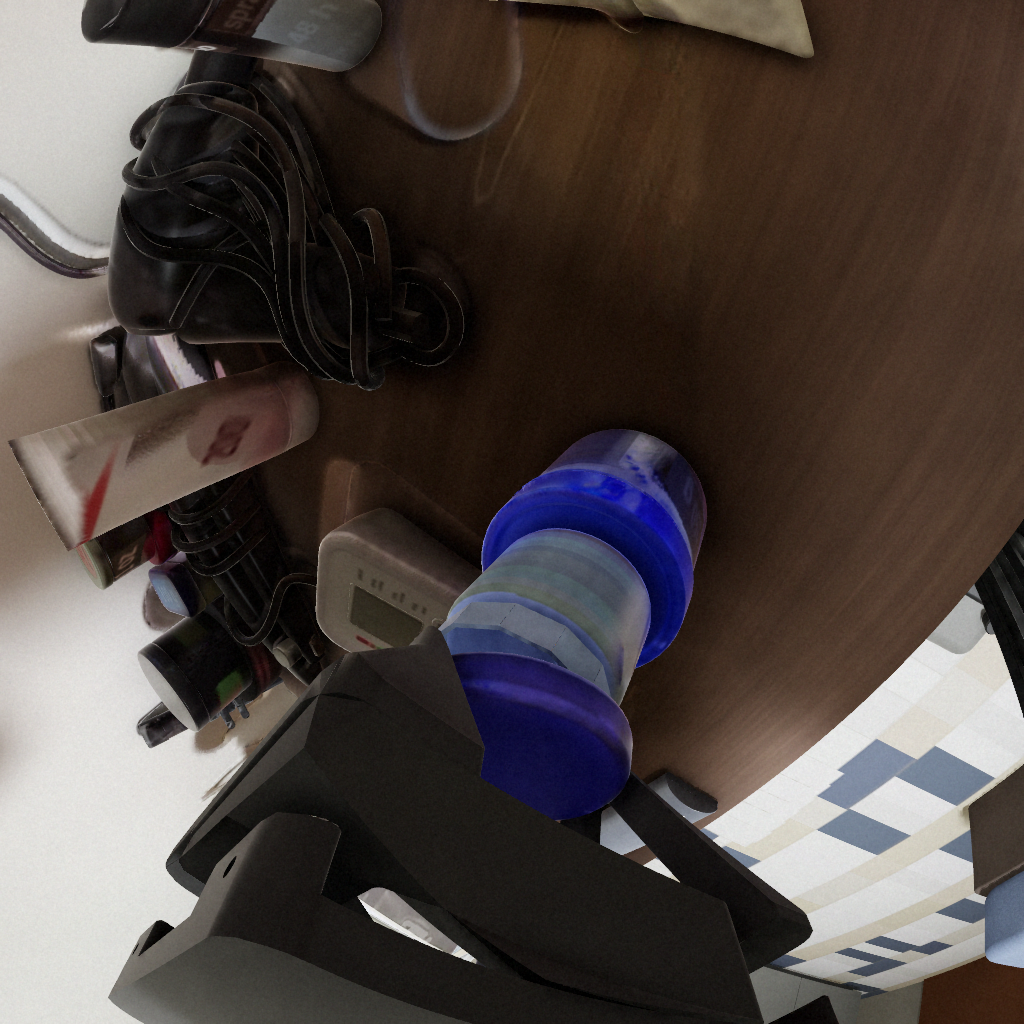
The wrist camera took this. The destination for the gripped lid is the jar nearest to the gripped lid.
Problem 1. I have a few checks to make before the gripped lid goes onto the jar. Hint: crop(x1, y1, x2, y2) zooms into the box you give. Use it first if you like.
crop(300, 590, 730, 1020)
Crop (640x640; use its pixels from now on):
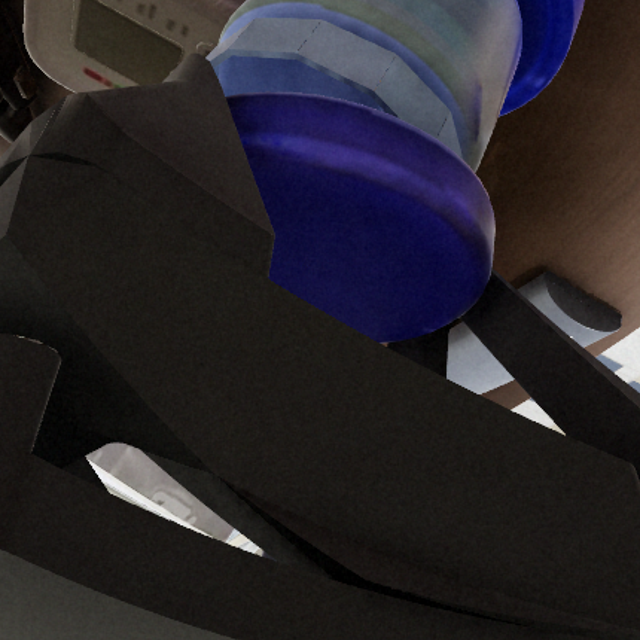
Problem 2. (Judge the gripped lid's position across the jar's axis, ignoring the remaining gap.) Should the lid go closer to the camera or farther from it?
Farther
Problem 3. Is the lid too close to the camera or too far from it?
Too close
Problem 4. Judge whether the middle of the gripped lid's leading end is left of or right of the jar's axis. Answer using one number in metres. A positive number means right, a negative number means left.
0.0063
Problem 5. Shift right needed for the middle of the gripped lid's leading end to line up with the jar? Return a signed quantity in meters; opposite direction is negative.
-0.0063
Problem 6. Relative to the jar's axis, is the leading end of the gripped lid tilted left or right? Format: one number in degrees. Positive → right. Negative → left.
-14
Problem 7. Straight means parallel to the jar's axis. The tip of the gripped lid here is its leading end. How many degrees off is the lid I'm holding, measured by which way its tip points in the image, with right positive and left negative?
-14°
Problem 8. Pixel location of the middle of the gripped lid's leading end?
(322, 205)
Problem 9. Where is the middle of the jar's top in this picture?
(306, 164)
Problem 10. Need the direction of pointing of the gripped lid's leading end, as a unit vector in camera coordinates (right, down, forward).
[0.20, -0.48, 0.85]
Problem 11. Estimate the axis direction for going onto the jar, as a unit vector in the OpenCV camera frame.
[0.44, -0.44, 0.78]
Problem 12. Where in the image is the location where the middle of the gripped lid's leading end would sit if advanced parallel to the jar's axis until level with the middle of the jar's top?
(343, 171)
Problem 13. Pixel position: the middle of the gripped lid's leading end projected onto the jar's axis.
(284, 196)
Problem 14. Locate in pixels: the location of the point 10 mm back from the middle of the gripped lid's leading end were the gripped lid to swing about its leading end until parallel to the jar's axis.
(295, 247)
